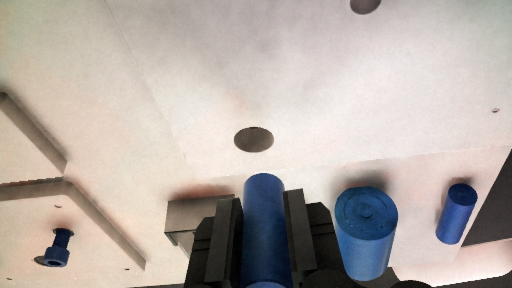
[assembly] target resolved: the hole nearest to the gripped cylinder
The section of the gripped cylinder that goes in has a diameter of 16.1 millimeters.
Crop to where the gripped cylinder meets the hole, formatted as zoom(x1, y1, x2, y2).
zoom(120, 38, 370, 288)
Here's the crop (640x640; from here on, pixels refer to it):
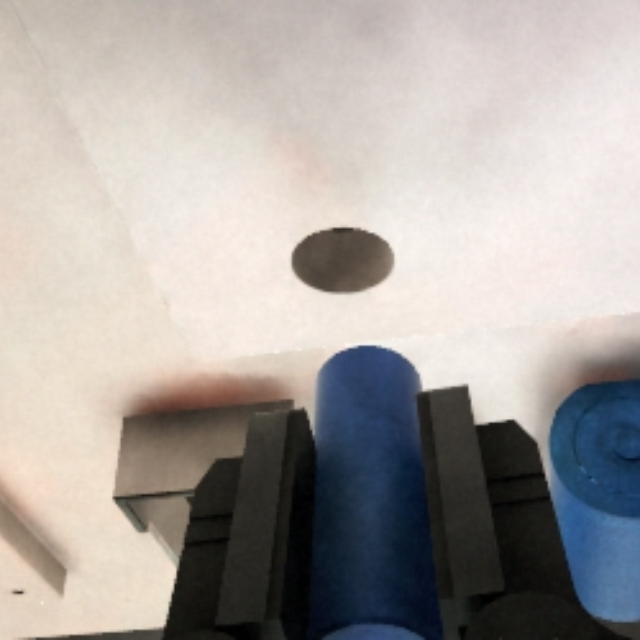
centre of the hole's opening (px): (342, 262)
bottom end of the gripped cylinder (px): (368, 385)
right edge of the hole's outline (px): (394, 260)
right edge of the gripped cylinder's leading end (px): (422, 384)
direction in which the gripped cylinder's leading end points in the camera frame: [0.01, -0.54, 0.84]
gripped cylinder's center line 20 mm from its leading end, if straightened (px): (373, 508)
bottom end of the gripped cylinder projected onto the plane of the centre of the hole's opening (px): (364, 264)

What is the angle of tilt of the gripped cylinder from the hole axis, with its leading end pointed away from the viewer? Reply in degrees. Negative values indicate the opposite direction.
19

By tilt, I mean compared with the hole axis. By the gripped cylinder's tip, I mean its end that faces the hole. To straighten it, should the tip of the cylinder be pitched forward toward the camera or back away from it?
The tip should be pitched forward toward the camera.

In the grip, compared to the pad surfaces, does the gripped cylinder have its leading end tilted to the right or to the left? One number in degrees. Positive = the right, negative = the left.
1

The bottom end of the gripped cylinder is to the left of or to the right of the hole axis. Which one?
right

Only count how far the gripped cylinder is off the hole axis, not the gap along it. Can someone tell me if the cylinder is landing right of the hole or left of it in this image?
It's landing right of it.

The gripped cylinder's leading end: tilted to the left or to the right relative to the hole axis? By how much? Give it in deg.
1 deg right

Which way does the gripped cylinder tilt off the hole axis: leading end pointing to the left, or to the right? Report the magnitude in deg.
1 deg right
